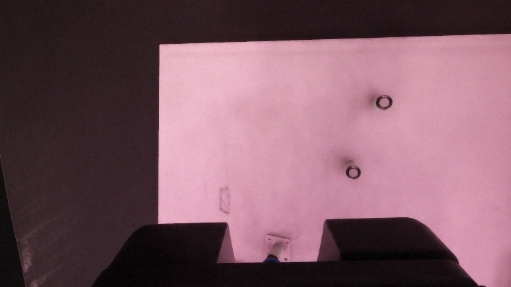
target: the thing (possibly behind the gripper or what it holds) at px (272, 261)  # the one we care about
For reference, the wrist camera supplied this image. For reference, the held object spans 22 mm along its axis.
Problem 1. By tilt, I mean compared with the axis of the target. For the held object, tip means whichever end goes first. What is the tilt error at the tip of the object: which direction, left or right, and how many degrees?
Left, 10.5°
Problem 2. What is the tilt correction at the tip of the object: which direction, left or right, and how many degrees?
Right, 10.5°
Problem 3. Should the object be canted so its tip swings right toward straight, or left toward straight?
Right
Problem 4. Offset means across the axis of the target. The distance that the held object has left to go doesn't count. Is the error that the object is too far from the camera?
Yes
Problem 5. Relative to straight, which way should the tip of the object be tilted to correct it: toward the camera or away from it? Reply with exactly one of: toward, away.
toward
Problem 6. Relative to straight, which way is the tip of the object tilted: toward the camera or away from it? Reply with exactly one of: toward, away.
away
